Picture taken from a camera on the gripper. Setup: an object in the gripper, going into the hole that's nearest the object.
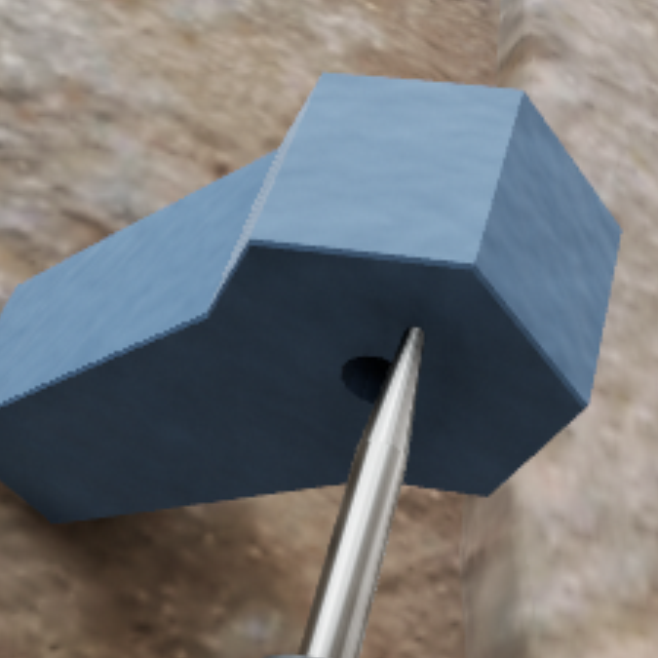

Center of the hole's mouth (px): [378, 381]
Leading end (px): [415, 332]
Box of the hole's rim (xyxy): [340, 356, 416, 406]
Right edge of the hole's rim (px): [416, 393]
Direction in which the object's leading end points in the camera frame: [0.16, -0.71, 0.68]
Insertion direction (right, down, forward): [0.20, -0.78, 0.60]
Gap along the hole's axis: 1.4 mm
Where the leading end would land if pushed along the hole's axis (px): [417, 324]
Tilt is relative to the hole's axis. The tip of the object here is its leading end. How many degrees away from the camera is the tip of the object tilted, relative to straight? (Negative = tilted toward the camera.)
6°
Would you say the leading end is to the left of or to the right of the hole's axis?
Right
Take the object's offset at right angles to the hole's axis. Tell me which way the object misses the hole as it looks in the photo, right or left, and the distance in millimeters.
Right, 2.6 millimeters
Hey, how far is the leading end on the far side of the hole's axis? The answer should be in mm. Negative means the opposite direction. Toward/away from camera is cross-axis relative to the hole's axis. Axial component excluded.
-13.9
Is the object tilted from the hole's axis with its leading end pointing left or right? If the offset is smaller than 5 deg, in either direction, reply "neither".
neither
